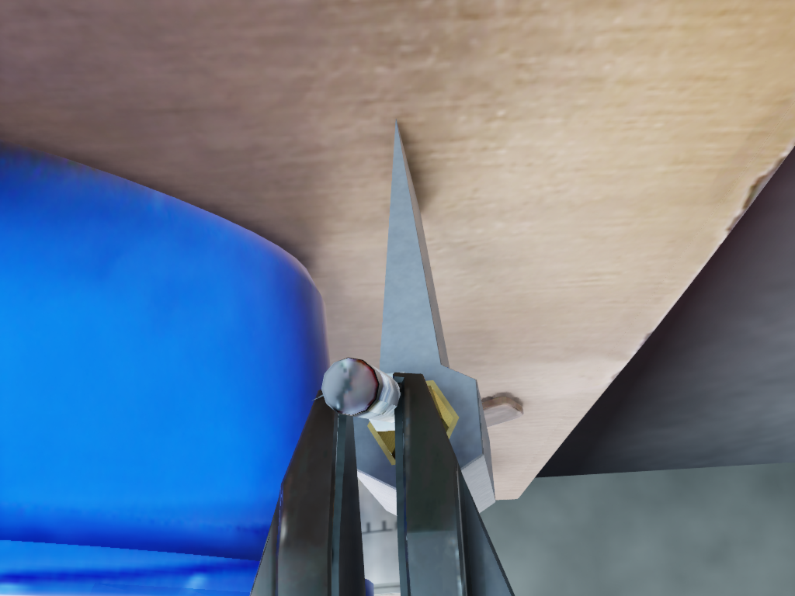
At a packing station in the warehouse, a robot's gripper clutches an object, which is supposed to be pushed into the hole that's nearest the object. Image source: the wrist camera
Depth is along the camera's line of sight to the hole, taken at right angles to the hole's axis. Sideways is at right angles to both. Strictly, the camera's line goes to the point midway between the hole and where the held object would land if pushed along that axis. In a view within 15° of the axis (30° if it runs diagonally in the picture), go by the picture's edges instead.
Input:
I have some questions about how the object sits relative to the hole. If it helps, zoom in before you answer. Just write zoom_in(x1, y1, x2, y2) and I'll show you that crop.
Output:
zoom_in(230, 200, 570, 540)
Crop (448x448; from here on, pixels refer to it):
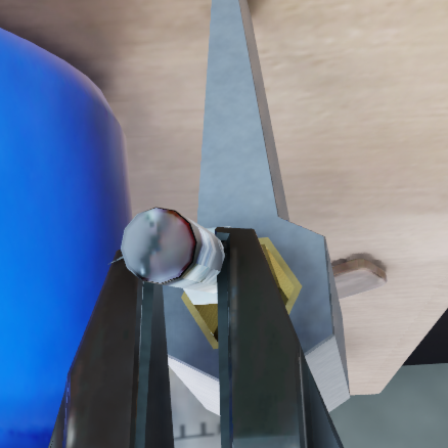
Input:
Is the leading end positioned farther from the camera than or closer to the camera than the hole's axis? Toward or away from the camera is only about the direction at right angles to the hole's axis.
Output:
farther
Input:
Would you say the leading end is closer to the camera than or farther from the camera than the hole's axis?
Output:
farther
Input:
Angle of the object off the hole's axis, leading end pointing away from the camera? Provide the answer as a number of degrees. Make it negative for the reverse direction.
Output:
+15
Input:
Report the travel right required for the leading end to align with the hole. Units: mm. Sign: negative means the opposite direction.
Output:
+1.7
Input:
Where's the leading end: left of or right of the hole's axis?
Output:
left
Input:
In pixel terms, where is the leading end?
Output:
(215,266)
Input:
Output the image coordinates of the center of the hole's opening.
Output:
(241,292)
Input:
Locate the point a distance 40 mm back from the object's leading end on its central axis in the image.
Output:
(168,249)
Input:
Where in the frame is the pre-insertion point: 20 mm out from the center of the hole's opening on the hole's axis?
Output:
(219,246)
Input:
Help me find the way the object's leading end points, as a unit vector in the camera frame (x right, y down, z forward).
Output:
[0.11, 0.17, 0.98]
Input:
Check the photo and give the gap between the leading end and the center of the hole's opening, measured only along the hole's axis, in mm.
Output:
8.1 mm
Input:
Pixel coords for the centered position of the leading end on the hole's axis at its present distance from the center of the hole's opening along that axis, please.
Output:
(232,274)
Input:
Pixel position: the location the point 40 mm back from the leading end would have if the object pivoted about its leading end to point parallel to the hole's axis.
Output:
(154,148)
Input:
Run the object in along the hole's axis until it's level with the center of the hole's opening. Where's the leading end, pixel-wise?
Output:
(224,283)
